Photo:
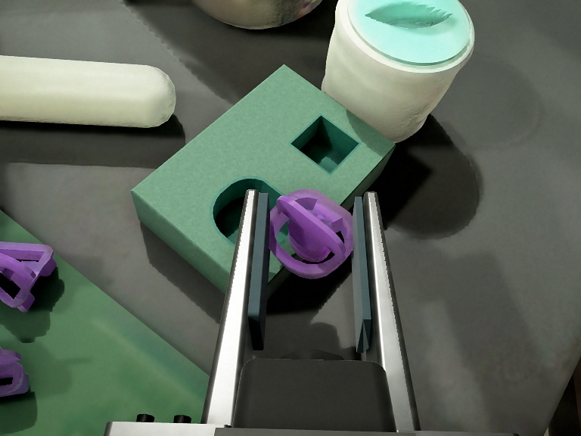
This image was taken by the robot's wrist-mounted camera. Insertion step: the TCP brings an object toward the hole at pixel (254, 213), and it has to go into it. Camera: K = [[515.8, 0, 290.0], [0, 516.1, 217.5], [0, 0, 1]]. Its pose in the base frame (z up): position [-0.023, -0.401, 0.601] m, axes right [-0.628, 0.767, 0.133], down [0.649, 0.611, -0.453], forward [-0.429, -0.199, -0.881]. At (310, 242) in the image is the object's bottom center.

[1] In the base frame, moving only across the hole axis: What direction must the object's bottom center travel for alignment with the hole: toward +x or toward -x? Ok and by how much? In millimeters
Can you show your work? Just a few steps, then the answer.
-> Move to the right ≈ -21.9 mm, along [-0.45, 0.90, 0.00]
Move away from the viewer ≈ 11.5 mm, along [-0.90, -0.45, 0.00]
x: -21.9 × -0.45 + 11.5 × -0.9 = -0.5 mm
So: -x, 0.5 mm
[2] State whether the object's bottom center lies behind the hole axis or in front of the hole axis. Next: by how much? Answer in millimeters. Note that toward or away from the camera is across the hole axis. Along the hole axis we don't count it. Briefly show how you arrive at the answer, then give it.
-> Bottom at (310, 242), hole at (254, 213)
Gap along the axis ≈ 11.8 mm
Pushed straight in, it lands at (304, 256)
Its miss has a component of 28.2 px toward the viewer
Scale that way ≈ 2.45 px/mm
Offset = 28.2 / 2.45 = 11.5 mm
So: In front, 11.5 mm
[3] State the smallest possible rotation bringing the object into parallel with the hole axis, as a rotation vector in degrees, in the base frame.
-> [-4, -9, 0]
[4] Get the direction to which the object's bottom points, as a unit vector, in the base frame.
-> [-0.15, 0.08, -0.99]
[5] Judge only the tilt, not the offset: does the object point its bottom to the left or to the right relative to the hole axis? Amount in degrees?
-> Right, 8°
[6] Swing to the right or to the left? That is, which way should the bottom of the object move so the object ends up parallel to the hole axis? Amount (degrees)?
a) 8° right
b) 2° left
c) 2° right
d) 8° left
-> d
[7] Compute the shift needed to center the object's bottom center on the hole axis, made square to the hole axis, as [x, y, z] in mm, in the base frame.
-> [-0.5, -24.8, 0.0]
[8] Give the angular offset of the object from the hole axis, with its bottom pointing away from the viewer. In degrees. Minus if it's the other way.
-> +6
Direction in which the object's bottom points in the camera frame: [0.02, 0.40, 0.92]
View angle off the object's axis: 21°
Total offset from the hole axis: 24.8 mm
